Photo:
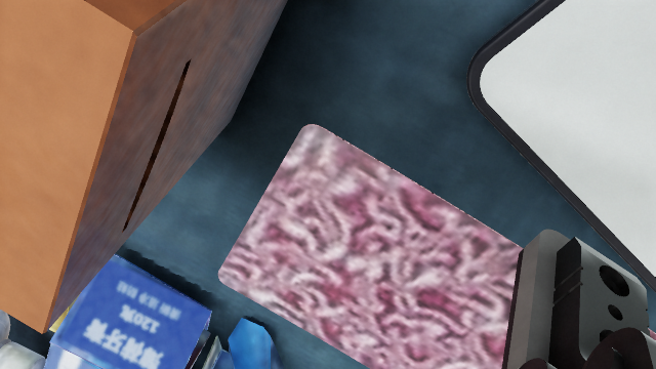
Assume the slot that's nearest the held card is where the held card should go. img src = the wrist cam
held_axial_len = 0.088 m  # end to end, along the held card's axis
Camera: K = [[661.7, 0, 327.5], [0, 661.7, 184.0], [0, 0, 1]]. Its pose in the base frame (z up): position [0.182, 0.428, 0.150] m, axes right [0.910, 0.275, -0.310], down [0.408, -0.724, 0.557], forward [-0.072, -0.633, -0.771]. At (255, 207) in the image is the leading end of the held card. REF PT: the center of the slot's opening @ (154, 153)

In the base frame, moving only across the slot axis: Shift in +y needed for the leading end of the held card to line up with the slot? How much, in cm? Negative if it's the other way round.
-0.95
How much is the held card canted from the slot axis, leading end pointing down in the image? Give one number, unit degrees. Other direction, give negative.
0
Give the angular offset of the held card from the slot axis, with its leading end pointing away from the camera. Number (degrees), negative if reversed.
-1
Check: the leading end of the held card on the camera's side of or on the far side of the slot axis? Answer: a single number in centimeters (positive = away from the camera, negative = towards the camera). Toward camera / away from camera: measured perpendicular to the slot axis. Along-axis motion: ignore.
-1.19
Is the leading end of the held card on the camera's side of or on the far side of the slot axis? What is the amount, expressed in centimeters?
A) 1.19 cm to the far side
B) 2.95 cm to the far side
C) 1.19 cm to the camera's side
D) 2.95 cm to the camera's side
C
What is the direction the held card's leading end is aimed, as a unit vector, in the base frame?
[-0.98, 0.18, 0.01]
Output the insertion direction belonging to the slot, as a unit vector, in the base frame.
[-0.98, 0.17, 0.00]
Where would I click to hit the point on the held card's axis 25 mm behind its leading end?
(350, 264)
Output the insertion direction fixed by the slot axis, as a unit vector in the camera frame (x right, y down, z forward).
[-0.85, -0.53, -0.04]
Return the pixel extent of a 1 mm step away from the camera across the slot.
0.9
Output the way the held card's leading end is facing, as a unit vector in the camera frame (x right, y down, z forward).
[-0.85, -0.52, -0.05]
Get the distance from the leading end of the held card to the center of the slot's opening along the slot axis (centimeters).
2.77
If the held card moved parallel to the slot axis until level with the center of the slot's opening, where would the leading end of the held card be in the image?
(149, 141)
